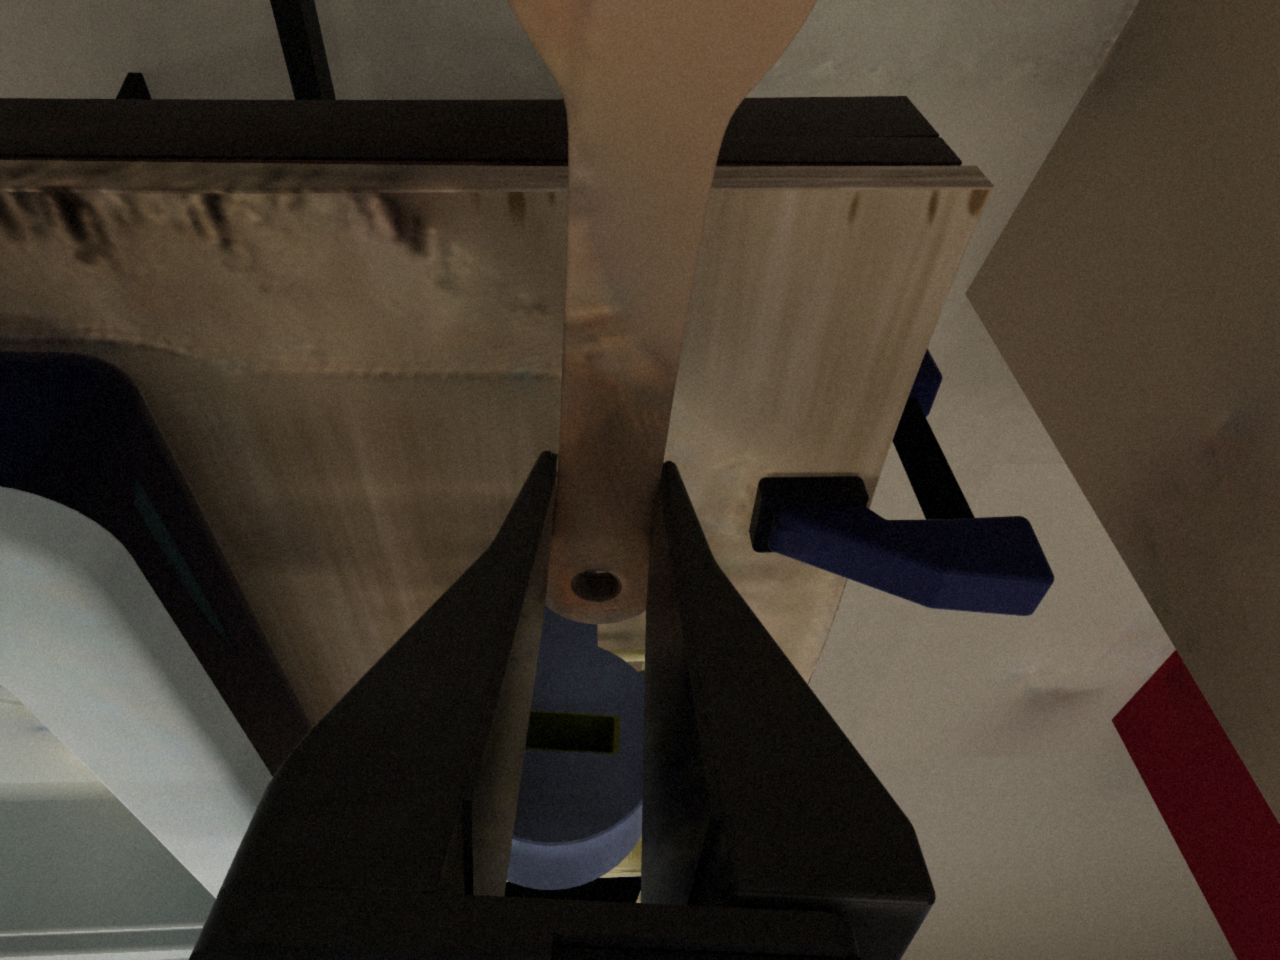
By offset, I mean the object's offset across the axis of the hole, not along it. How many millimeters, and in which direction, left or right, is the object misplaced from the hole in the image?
7 mm, right
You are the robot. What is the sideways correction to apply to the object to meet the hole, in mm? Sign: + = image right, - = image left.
-7 mm
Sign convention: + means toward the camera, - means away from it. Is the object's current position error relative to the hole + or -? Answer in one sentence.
The error is -.
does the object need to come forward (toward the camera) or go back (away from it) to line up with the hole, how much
forward, 6 mm
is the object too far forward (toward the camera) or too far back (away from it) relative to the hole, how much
too far back, 6 mm
